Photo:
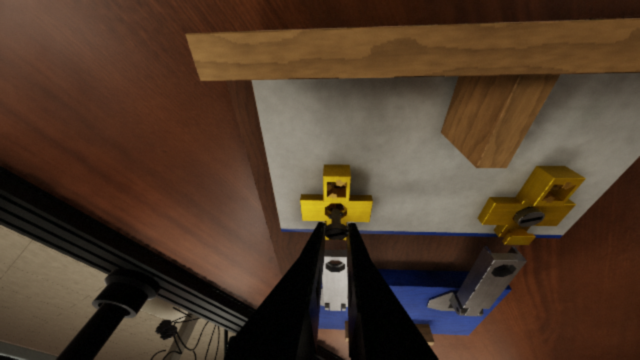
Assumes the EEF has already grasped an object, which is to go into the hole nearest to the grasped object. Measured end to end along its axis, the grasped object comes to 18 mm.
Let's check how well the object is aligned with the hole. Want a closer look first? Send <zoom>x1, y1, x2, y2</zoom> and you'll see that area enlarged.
<zoom>290, 160, 390, 260</zoom>
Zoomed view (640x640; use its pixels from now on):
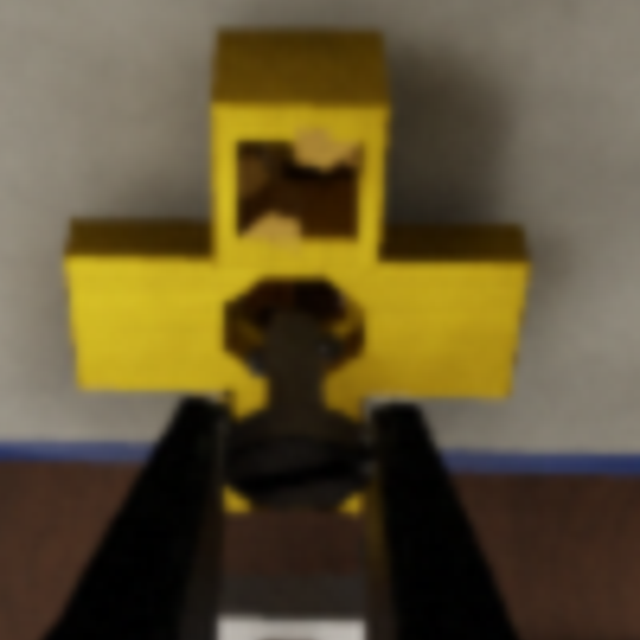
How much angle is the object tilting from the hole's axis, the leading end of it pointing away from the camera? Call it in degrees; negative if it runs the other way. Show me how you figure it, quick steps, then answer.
If it were straight, the object would be seen about 44° from end-on
It's seen about 56° from end-on
Its back end leans 56 - 44 = 12° farther from the camera, so its leading end points closer to the camera
Answer: -12
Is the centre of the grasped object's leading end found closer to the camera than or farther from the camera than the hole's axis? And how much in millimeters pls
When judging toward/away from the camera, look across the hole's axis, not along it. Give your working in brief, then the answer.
Leading end at (293, 320), hole at (293, 329)
Gap along the axis ≈ 0.5 mm
Pushed straight in, it lands at (293, 317)
Its miss has a component of 12.8 px closer to the camera
Scale that way ≈ 6.84 px/mm
Offset = 12.8 / 6.84 = 1.9 mm
Answer: 1.9 mm closer
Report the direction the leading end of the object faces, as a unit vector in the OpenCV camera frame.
[0.03, -0.74, 0.67]
